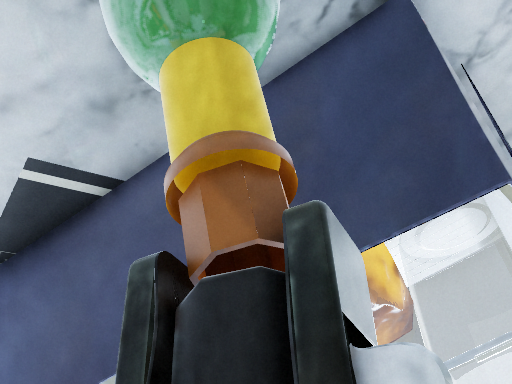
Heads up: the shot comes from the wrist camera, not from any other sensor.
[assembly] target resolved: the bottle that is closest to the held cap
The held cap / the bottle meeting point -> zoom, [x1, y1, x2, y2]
[160, 154, 390, 384]
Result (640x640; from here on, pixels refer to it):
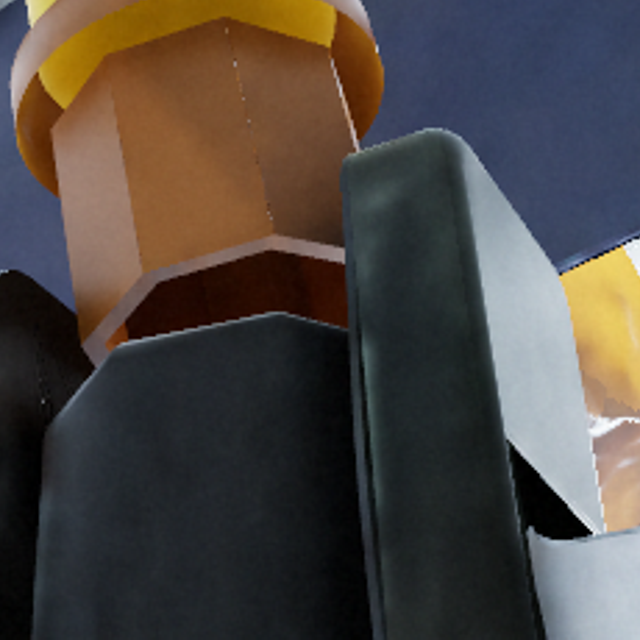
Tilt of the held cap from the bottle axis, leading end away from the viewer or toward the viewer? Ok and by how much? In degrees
Away, 2°
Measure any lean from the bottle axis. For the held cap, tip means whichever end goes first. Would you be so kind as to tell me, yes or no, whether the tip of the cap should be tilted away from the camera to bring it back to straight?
No
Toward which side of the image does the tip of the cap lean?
Right
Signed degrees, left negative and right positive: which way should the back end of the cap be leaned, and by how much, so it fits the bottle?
+8°
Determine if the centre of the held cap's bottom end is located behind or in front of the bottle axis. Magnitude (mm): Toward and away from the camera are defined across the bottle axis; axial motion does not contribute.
In front, 0.2 mm
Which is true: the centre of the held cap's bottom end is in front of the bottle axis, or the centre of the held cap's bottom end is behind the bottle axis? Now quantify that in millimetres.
In front, 0.2 mm
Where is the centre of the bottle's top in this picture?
(248, 332)
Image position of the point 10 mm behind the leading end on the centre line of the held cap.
(265, 564)
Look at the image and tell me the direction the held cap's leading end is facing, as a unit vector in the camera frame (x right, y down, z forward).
[-0.04, -0.77, 0.64]
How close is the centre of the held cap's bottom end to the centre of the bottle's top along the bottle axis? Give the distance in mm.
6.2 mm
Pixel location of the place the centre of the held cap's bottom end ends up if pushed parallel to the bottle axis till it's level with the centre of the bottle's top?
(241, 332)
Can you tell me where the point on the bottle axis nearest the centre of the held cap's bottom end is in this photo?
(266, 415)
